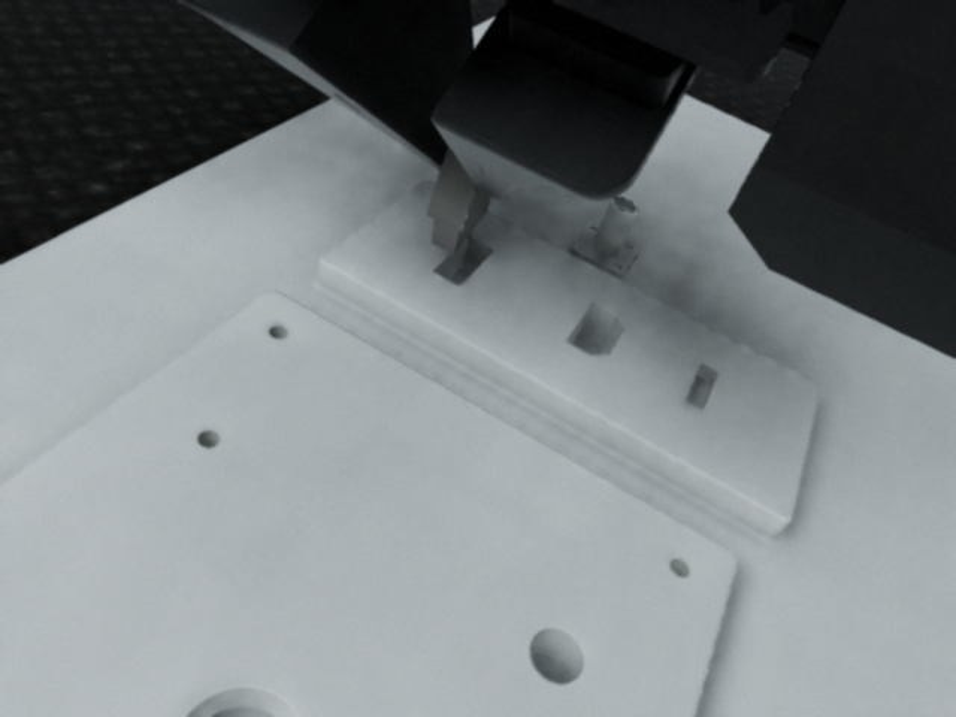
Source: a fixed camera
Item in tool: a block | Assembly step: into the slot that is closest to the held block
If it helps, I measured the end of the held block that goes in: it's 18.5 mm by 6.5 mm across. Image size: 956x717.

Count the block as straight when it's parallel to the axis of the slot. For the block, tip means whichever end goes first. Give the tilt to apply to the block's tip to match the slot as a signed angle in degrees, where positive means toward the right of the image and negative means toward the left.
-4°
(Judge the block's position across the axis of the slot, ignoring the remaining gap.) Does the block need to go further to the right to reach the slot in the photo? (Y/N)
Y
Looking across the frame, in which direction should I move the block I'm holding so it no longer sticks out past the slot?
To the right.
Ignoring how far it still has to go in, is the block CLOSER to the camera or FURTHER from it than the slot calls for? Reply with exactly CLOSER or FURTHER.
FURTHER
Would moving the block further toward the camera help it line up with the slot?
Yes
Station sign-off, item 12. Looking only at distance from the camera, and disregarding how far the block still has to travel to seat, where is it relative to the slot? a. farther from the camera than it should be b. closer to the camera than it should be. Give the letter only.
a
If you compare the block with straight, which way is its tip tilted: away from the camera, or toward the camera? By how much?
Away from the camera, 11 degrees
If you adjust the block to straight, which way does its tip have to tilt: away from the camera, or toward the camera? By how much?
Toward the camera, 11 degrees
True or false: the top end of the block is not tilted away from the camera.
True
